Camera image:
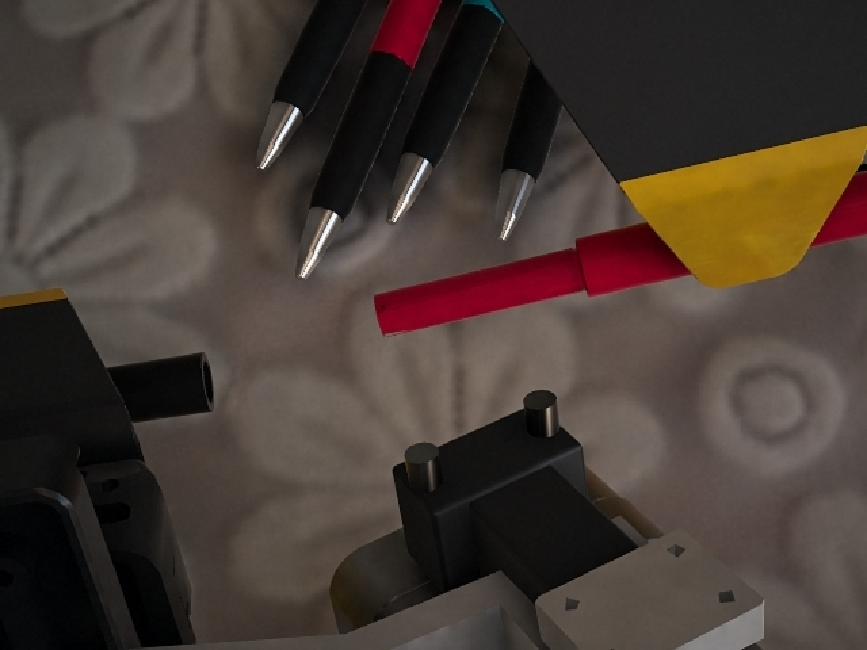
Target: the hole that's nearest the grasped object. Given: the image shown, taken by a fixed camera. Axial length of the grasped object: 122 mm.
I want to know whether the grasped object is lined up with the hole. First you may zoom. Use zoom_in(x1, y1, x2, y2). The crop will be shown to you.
zoom_in(80, 50, 570, 540)
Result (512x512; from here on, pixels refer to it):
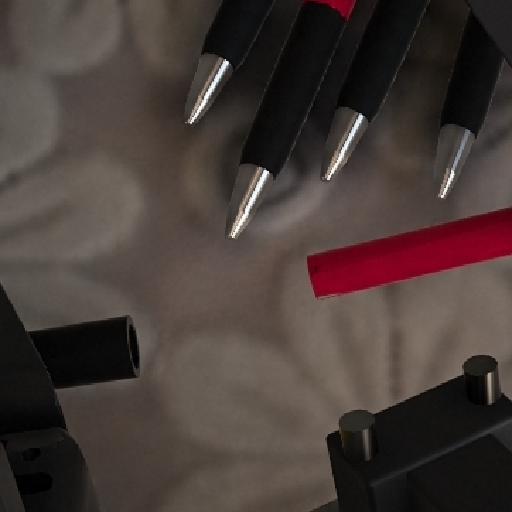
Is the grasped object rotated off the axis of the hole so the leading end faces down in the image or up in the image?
down
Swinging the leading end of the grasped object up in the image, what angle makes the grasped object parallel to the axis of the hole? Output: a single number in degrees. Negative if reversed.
4
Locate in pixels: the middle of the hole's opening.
(133, 347)
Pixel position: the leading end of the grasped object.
(313, 277)
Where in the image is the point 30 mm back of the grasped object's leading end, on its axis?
(493, 235)
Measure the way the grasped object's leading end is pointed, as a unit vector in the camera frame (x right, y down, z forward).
[-0.97, 0.22, 0.12]
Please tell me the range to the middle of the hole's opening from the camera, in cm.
26.6 cm
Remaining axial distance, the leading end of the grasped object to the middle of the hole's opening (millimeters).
30.4 mm
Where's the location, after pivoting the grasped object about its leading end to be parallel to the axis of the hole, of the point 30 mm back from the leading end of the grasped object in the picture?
(496, 249)
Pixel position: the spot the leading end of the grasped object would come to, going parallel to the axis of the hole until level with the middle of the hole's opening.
(128, 305)
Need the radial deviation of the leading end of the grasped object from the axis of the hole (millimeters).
6.8 mm
